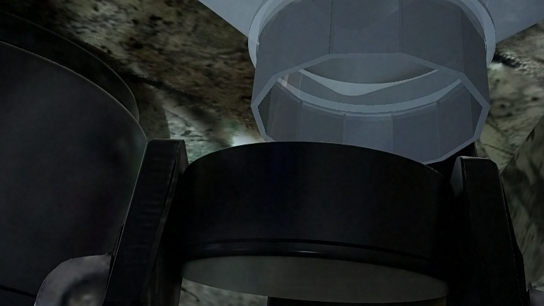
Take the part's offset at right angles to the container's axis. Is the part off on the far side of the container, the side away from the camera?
Yes
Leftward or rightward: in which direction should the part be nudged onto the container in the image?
Rightward
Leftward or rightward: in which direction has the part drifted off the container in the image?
Leftward
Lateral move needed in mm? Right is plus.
9.9 mm
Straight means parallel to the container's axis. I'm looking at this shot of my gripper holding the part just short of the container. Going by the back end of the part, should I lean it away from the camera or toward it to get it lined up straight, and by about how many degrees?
Toward the camera, 6°
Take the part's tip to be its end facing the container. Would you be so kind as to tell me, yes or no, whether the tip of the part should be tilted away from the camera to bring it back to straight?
Yes
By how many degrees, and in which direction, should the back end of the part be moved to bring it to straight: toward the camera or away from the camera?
6°, toward the camera
